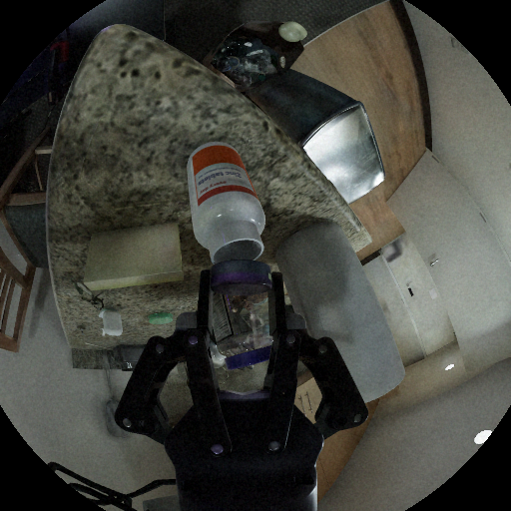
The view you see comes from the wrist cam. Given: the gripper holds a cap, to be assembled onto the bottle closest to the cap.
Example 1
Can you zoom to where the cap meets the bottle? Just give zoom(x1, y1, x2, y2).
zoom(170, 210, 280, 320)
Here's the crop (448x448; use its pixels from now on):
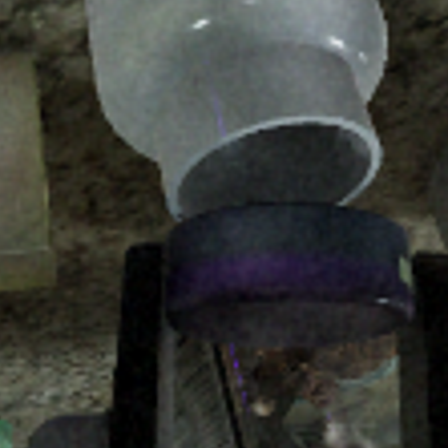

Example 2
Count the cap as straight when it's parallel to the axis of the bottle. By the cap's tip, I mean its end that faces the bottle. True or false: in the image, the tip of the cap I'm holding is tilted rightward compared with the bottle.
True

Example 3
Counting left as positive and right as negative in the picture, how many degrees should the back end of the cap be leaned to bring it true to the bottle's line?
-14°

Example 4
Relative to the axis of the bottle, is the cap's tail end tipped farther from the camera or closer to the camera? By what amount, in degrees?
Farther, 7 degrees

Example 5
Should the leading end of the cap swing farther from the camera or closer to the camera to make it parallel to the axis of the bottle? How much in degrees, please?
Farther, 7 degrees

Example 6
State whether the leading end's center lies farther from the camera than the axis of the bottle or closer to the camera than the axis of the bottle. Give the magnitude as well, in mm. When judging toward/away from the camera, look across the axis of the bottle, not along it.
Farther, 9.8 mm

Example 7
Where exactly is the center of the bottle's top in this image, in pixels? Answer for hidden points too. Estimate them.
(275, 182)

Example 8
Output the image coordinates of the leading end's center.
(287, 243)

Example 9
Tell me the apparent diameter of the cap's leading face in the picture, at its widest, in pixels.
245 px

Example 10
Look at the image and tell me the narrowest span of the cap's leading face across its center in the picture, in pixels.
76 px

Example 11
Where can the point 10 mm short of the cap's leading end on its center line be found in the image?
(288, 303)

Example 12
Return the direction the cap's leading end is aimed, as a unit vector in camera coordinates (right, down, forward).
[-0.03, -0.93, 0.37]

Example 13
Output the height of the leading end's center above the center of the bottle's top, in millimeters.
5.8 mm

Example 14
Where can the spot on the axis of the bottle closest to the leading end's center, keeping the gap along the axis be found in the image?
(285, 215)

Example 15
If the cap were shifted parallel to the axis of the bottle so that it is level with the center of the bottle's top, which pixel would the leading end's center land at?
(278, 212)

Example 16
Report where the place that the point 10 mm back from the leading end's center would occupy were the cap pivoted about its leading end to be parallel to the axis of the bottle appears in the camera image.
(303, 299)
